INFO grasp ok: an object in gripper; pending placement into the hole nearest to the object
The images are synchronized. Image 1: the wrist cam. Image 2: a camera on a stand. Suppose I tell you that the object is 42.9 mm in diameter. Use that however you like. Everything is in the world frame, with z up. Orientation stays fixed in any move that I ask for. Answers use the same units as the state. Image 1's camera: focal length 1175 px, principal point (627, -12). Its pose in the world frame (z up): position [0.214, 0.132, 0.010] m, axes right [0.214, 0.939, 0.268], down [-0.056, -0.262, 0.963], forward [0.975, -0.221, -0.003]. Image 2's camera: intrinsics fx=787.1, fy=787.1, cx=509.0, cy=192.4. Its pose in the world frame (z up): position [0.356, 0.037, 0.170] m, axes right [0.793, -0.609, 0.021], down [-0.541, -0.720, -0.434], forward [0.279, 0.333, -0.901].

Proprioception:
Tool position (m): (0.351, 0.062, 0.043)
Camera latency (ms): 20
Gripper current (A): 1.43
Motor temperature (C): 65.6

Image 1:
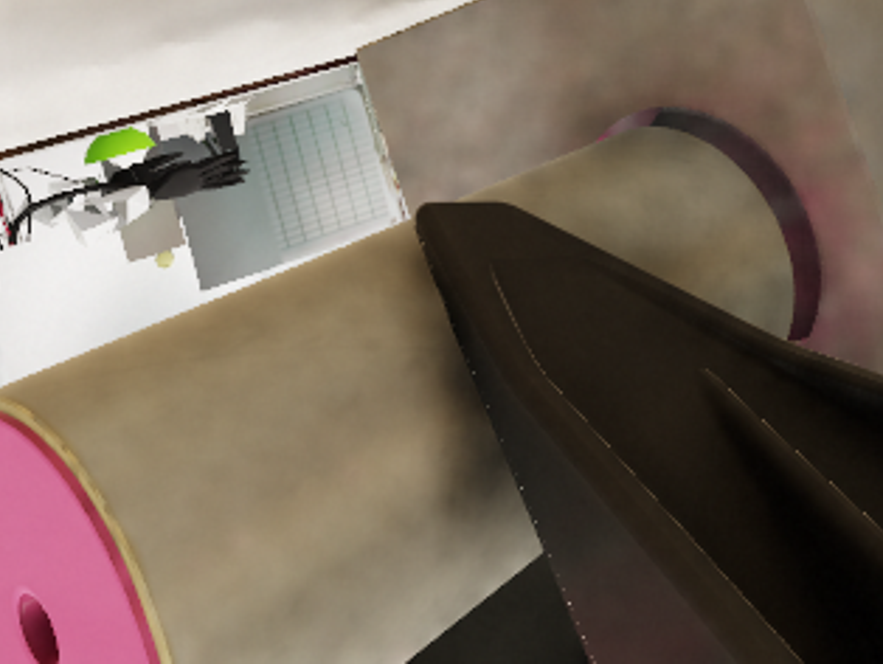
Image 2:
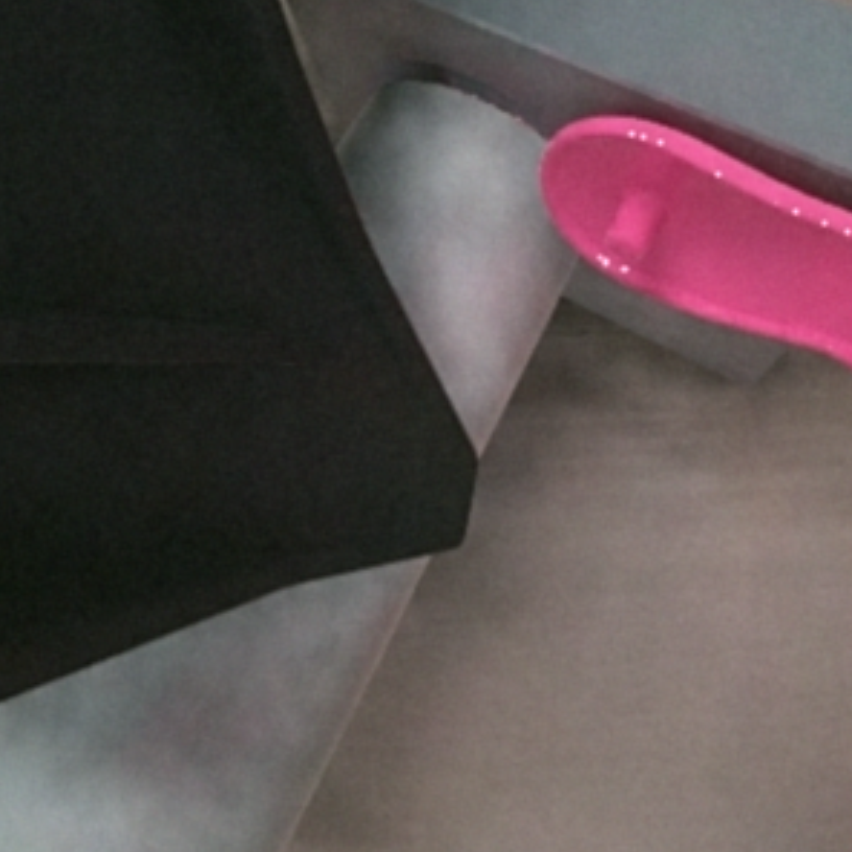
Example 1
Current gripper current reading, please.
1.43 A

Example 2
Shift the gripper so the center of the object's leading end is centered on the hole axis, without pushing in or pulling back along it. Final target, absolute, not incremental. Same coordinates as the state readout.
(0.350, 0.064, 0.042)
